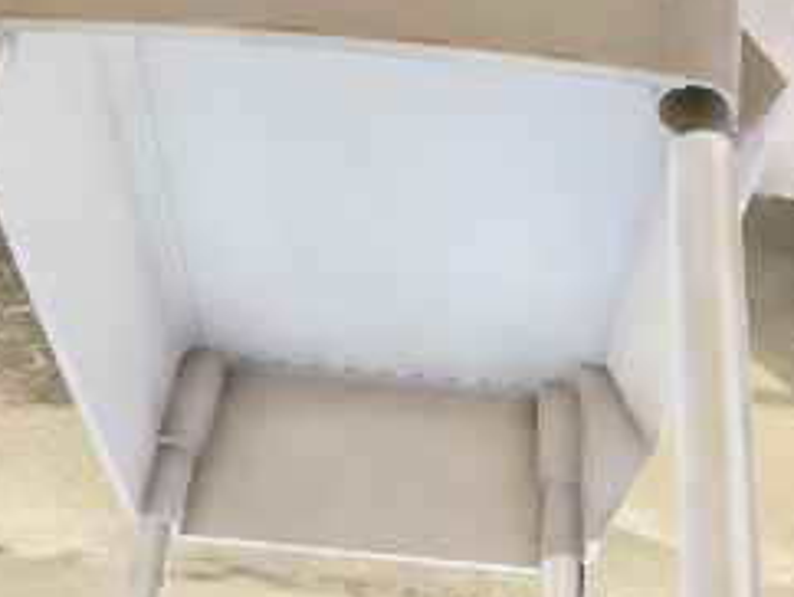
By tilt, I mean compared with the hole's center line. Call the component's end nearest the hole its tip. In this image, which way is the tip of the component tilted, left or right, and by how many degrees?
Left, 3 degrees

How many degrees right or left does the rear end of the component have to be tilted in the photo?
3° left.

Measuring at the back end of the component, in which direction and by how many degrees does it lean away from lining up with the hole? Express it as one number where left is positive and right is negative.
-3°

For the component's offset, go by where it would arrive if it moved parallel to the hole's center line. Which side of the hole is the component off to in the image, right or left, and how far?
Right, 2.1 mm

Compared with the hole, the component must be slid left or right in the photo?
Left

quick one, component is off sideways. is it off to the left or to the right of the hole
to the right

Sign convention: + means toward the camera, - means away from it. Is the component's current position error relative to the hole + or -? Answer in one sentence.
The error is -.

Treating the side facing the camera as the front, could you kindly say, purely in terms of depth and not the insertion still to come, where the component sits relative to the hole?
Behind it
